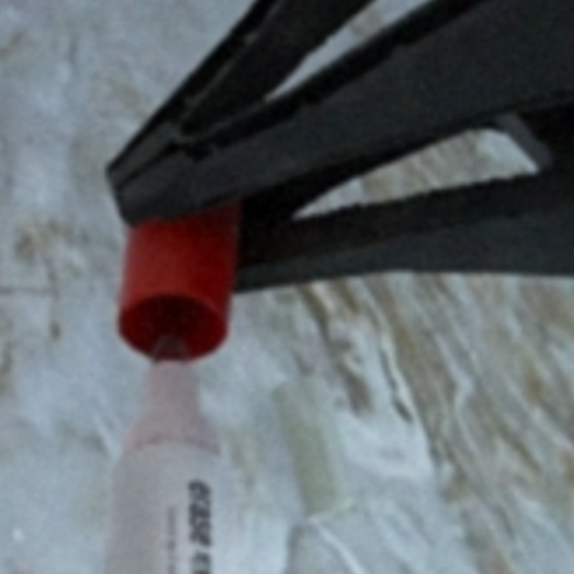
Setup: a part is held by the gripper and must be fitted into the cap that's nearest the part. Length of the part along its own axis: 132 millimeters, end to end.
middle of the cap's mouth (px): [172, 327]
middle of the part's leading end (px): [170, 340]
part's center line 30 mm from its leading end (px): [171, 505]
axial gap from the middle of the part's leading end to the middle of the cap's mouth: 3 mm
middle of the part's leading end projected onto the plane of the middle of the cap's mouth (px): [171, 325]
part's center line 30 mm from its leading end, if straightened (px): [154, 520]
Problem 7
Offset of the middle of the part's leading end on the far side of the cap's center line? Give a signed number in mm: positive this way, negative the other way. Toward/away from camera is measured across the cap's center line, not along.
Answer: 0
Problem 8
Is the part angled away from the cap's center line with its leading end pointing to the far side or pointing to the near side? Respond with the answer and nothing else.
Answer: far side
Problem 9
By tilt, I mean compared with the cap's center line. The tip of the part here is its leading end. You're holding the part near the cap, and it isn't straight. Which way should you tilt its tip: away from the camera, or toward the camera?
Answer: toward
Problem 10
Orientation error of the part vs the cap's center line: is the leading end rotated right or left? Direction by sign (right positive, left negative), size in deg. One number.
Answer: -4
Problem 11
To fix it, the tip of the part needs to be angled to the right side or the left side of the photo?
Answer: It needs to be angled to the right side.
